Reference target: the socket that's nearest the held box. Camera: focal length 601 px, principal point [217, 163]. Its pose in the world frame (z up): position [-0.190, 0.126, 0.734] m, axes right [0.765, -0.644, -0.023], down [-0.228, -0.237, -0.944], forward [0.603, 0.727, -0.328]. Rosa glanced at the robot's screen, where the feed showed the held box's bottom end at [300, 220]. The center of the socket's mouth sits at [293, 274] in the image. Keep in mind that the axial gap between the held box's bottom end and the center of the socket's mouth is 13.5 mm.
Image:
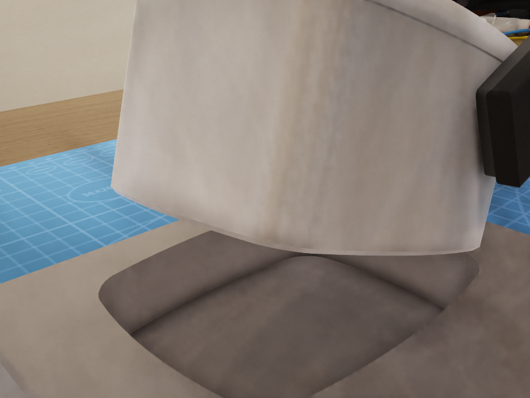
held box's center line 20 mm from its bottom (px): [317, 132]
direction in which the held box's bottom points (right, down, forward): [-0.18, 0.98, 0.06]
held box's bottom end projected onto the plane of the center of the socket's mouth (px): [299, 273]
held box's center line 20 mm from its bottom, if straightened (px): [303, 134]
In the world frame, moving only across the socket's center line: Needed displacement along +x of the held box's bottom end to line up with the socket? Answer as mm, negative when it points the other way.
-2
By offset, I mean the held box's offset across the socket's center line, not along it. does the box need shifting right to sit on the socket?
no
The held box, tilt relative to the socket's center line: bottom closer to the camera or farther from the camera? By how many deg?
17.2° closer
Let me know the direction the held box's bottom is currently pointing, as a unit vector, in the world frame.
[-0.32, -0.08, -0.94]
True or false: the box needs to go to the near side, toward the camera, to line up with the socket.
True
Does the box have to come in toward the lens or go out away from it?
in
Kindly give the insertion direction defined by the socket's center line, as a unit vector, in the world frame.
[0.00, 0.00, -1.00]
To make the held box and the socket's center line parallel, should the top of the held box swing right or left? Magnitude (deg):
9.2° left
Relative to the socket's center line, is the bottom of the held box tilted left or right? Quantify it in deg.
9.2° left
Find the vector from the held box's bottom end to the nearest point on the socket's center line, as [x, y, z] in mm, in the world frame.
[-1.5, 0.6, 0.0]
